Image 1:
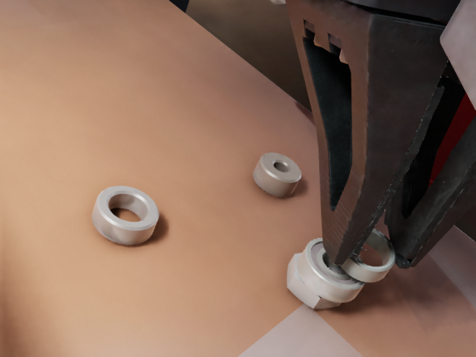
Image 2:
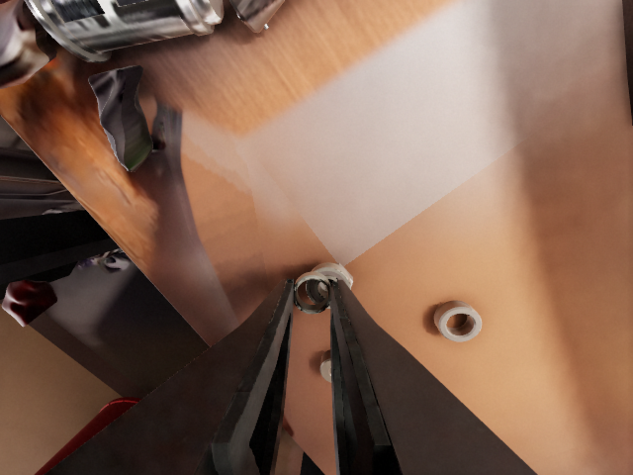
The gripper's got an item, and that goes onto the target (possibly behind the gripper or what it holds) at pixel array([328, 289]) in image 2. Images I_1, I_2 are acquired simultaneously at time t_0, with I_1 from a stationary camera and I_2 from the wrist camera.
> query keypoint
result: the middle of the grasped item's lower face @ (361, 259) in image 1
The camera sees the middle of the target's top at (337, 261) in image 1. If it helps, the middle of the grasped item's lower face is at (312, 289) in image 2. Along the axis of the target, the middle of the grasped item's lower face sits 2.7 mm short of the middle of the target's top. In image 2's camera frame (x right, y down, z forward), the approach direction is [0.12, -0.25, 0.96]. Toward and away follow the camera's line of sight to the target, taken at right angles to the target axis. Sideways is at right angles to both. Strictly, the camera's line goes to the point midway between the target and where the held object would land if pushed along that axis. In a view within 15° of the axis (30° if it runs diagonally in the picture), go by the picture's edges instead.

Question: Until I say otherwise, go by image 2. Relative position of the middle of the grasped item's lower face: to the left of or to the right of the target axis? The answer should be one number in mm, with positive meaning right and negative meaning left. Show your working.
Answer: Leading end at (312, 289), target at (328, 289)
Gap along the axis ≈ 2.7 mm
Pushed straight on, it lands at (313, 287)
Its miss has a component of 14.8 px left
Scale that way ≈ 2.11 px/mm
Offset = 14.8 / 2.11 = 7.0 mm
Answer: -7.0

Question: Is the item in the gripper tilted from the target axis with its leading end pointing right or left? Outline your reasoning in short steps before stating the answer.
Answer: Leading end at (312, 289)
10 mm back along its center line: (312, 298)
If it were straight, that would be at (309, 300)
The difference has a component of 1.8 px right
At about 2.38 px/mm, that's 1.8 / 2.38 = 0.8 mm
Its back end leans asin(0.8 / 10) = 5° that way, so its leading end points left
Answer: left

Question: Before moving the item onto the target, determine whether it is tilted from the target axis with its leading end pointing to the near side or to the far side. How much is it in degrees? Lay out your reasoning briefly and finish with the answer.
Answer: If it were straight, the item would be seen about 28° from end-on
It's seen about 20° from end-on
Its back end leans 28 - 20 = 8° to the near side, so its leading end points to the far side
Answer: 8 degrees to the far side

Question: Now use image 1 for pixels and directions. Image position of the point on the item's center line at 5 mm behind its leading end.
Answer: (367, 250)

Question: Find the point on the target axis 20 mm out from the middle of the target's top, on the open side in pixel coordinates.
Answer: (366, 216)

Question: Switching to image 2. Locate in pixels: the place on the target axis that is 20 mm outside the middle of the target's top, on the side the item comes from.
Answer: (324, 313)

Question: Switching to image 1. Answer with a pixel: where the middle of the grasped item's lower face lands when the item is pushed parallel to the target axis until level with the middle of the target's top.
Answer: (357, 265)
